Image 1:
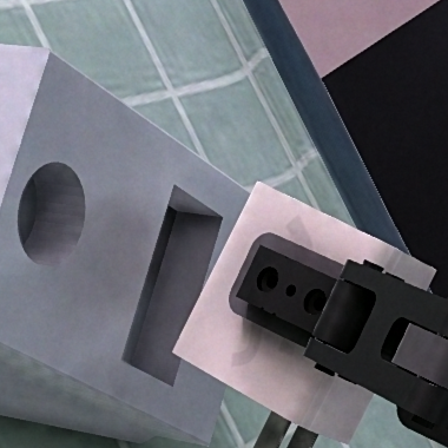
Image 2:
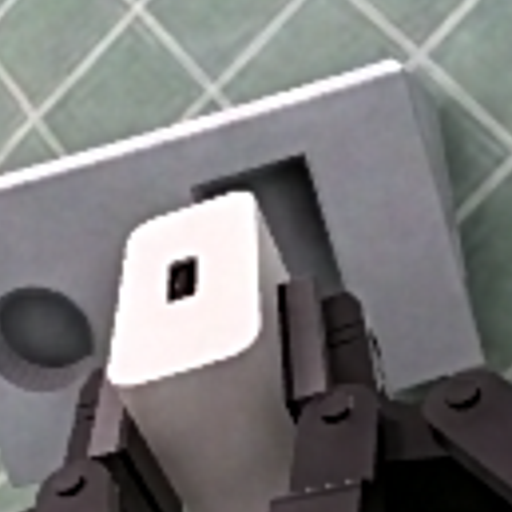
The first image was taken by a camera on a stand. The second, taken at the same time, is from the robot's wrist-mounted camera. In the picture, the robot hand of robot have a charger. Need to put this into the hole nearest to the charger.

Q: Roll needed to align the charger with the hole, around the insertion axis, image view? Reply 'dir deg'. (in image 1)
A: cw 4

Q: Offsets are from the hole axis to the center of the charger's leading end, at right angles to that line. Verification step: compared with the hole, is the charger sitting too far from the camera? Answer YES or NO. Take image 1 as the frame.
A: NO

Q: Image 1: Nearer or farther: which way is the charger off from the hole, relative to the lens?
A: Nearer

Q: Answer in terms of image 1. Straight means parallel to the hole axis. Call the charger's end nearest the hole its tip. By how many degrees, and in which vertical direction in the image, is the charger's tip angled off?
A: 15° up

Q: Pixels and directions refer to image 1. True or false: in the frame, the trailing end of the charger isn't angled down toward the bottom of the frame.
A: False

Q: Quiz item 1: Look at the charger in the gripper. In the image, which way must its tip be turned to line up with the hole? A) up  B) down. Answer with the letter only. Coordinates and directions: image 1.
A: B

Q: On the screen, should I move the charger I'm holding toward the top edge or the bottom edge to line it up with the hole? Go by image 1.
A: bottom

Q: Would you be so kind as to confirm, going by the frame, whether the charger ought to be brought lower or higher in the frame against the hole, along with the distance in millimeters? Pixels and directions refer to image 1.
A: Lower, 5.4 mm

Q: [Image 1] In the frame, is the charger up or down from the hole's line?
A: It's up from the line in the frame.

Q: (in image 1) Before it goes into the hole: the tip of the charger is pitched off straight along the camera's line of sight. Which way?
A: Away from the lens

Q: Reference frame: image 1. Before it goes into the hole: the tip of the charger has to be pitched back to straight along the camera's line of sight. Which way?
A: Toward the lens
